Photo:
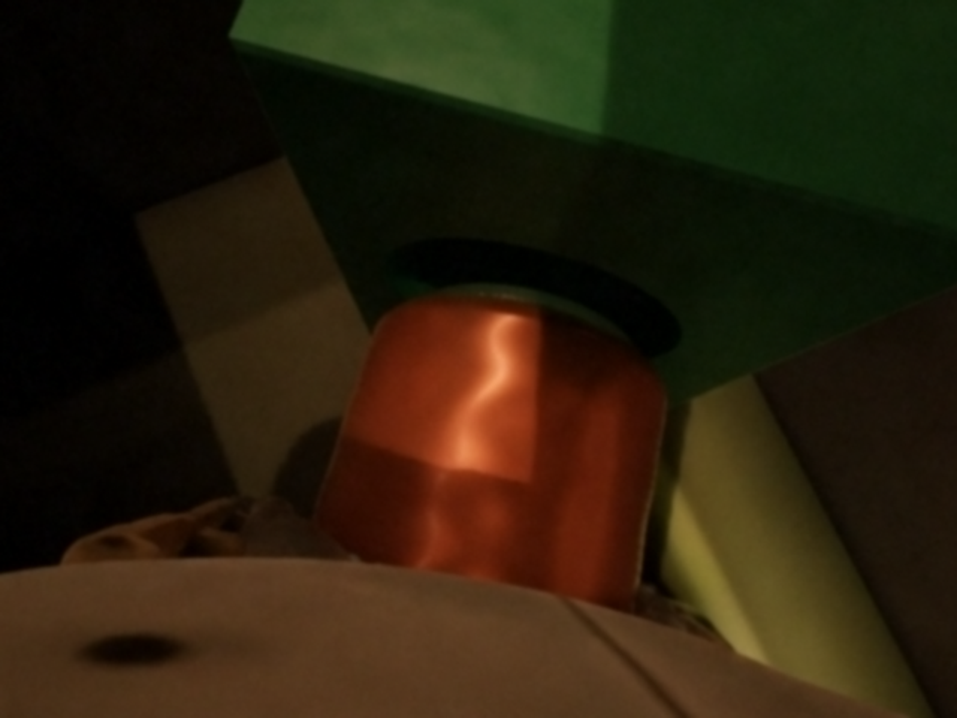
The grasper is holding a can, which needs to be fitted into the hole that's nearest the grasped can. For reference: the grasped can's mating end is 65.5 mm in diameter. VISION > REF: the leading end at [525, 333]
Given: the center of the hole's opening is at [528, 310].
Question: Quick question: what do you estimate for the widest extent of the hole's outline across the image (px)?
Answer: 306 px

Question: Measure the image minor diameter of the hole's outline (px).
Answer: 100 px

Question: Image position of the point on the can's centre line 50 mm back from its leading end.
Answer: [470, 557]

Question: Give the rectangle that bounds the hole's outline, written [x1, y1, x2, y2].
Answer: [384, 238, 681, 361]

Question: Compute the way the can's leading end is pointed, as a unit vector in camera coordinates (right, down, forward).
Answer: [0.25, -0.92, 0.31]

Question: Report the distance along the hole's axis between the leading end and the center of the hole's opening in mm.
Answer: 4.4 mm

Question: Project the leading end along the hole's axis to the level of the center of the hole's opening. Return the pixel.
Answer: [530, 315]

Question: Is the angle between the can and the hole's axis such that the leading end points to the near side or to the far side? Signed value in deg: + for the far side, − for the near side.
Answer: 5

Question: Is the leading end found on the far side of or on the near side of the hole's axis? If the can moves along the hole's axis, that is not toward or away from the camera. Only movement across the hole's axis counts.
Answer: Far side

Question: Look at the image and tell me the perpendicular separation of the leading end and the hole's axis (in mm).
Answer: 3.1 mm
